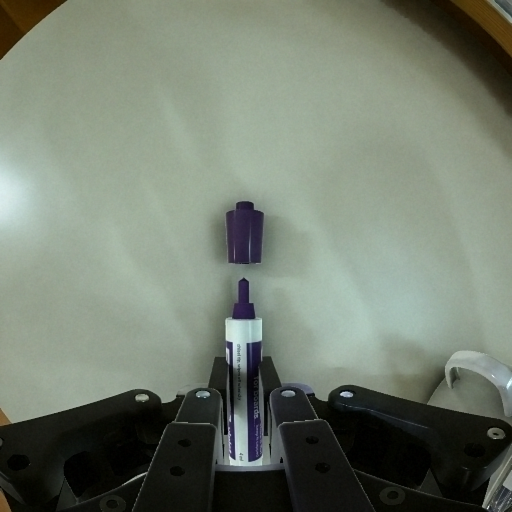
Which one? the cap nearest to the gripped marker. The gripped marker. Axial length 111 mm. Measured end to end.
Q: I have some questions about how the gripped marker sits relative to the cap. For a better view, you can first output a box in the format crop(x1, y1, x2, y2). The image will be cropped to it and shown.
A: crop(200, 250, 300, 350)
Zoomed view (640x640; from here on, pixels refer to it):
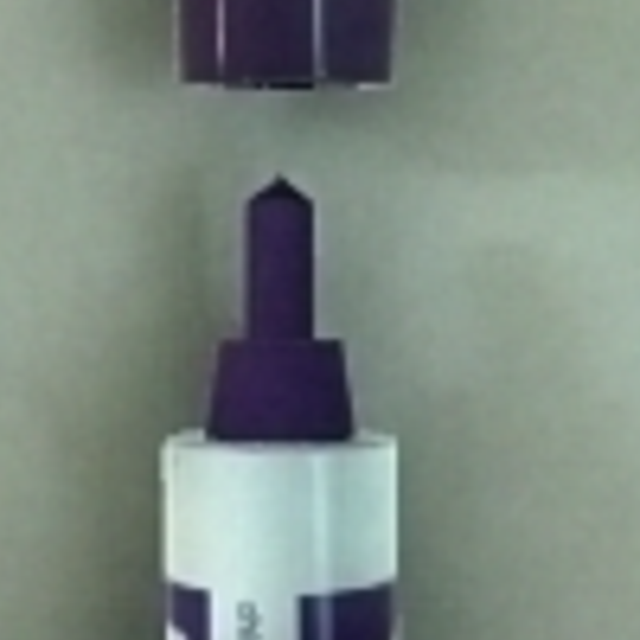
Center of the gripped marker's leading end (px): [279, 174]
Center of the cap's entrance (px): [286, 87]
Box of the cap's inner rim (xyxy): [210, 83, 362, 90]
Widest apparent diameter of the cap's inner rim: 152 px
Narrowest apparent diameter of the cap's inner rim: 7 px
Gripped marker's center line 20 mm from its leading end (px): [280, 450]
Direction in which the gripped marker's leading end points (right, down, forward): [0.00, -0.99, 0.15]
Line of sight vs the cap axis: 88°
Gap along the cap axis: 6.4 mm
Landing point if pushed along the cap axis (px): [279, 86]
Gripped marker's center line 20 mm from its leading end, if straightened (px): [281, 447]

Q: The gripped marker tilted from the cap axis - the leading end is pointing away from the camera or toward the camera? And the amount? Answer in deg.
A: Away, 4°

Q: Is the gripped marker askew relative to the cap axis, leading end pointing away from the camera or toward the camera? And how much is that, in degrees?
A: Away, 4°
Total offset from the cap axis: 1.7 mm
